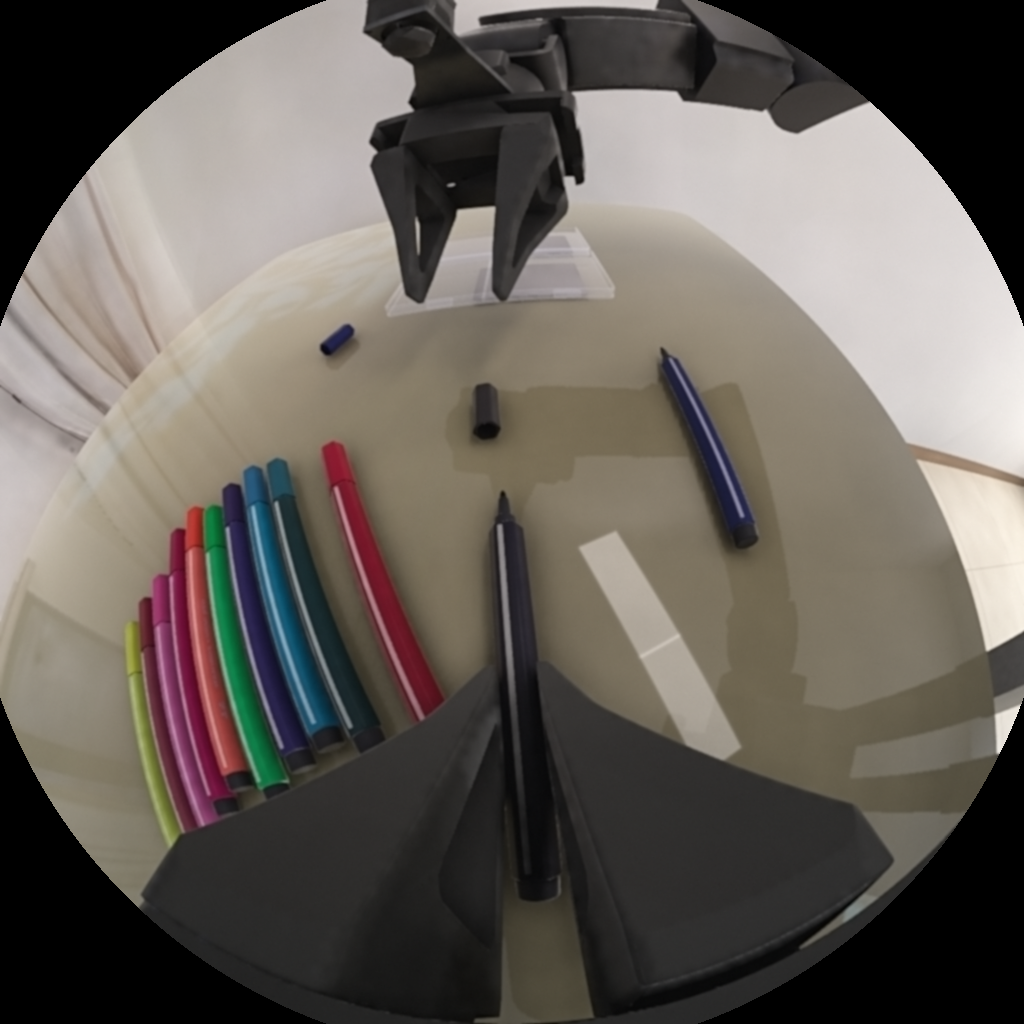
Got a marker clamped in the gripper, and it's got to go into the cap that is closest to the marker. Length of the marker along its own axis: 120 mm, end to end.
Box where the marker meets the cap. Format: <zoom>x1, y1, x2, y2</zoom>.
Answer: <zoom>390, 370, 580, 560</zoom>
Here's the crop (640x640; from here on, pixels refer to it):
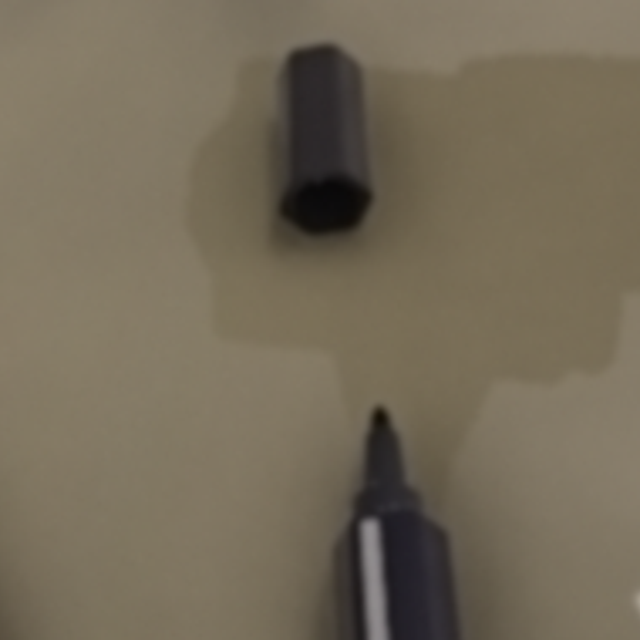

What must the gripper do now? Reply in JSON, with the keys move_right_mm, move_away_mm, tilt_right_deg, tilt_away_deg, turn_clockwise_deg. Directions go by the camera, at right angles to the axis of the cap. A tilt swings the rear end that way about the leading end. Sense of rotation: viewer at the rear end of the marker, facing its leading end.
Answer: {"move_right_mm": -4.2, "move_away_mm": 0.5, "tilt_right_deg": 0, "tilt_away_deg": 6, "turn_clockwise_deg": 0}

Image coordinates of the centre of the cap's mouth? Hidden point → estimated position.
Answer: (326, 204)

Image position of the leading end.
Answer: (379, 405)

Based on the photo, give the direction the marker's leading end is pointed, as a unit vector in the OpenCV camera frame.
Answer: [-0.08, -0.75, 0.66]

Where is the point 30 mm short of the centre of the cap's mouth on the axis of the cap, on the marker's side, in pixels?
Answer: (337, 403)

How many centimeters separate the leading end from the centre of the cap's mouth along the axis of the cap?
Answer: 3.1 cm

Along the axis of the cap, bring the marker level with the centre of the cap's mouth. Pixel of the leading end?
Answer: (361, 199)

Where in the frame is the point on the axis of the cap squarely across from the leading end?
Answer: (338, 411)
